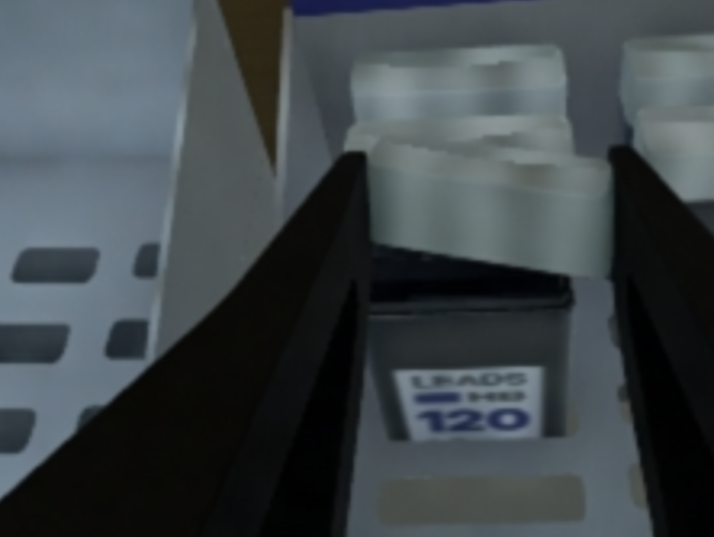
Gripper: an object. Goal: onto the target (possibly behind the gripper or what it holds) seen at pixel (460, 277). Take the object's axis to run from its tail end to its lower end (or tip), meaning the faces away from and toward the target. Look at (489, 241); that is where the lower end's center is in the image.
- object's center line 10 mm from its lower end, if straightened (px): (486, 199)
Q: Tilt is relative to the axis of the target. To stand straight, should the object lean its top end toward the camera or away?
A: toward
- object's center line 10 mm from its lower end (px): (486, 173)
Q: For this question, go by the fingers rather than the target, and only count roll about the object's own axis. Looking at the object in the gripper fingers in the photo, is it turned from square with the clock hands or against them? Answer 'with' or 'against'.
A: with
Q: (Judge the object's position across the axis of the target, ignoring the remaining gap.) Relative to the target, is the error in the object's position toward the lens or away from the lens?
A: Toward the lens
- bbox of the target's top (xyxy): [353, 250, 566, 304]
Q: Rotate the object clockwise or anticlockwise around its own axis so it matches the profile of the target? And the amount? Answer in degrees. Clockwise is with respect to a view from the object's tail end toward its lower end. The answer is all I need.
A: anticlockwise, 15°
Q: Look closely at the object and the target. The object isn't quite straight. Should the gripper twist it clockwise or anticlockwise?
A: anticlockwise
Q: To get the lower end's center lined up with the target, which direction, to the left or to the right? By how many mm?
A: left, 4.3 mm
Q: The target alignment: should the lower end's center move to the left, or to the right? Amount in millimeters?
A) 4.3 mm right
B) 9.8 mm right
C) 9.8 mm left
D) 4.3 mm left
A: D
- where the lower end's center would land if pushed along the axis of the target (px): (491, 287)
